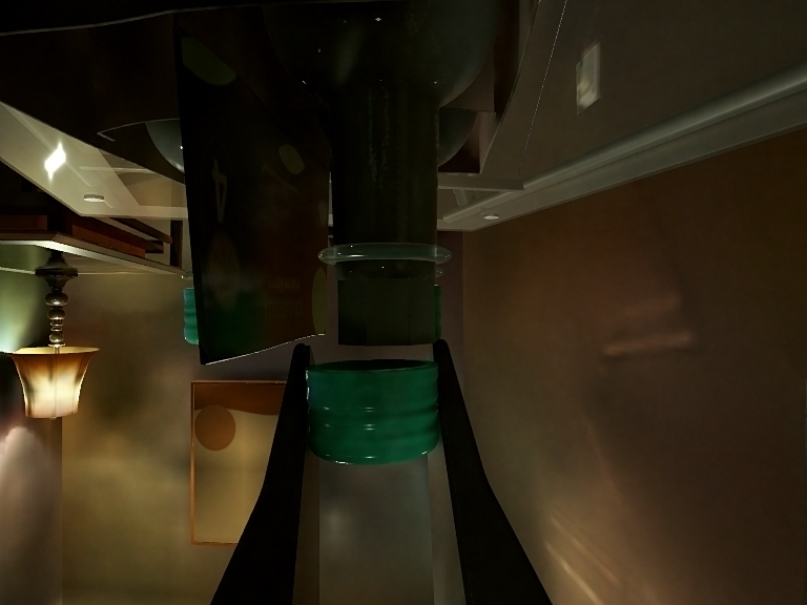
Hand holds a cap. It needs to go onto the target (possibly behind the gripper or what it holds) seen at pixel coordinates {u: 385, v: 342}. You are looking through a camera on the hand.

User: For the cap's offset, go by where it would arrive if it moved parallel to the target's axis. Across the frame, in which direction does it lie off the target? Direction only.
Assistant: left
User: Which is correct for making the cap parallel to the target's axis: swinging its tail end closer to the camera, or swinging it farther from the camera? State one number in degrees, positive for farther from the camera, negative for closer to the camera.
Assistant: 0.3
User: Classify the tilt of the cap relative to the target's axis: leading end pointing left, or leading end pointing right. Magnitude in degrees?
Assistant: Left, 1.0°
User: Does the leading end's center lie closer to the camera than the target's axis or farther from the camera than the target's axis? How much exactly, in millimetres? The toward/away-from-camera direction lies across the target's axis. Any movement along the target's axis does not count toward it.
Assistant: Can't tell exactly from this view: probably between 12 mm closer and 3 mm farther. I'd look again from closer, or from another side.
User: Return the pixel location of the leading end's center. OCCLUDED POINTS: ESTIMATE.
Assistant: (372, 364)
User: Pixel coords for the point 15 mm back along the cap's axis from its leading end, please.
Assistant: (373, 441)
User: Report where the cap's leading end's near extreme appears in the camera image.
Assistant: (371, 371)
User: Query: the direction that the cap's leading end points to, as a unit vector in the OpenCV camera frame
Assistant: [-0.03, -1.00, 0.02]
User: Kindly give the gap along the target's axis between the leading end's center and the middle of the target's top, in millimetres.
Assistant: 4 mm
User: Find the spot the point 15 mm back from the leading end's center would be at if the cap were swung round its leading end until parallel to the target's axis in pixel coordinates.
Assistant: (372, 441)
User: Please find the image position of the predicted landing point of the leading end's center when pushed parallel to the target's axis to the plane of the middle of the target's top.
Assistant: (371, 344)
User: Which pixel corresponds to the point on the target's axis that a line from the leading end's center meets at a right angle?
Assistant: (386, 362)
